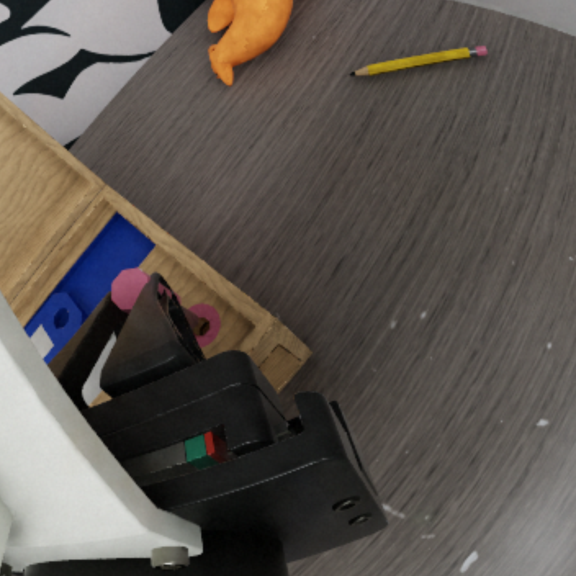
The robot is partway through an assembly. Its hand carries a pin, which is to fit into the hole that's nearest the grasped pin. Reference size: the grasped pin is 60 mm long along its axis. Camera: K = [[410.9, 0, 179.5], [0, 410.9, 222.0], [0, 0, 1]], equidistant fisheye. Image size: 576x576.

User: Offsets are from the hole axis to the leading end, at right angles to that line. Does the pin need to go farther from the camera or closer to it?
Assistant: Closer to the camera, by 2.8 mm.
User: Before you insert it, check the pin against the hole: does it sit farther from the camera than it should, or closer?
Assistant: Farther
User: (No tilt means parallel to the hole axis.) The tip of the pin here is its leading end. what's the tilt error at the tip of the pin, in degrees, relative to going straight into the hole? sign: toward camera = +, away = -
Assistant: -6°
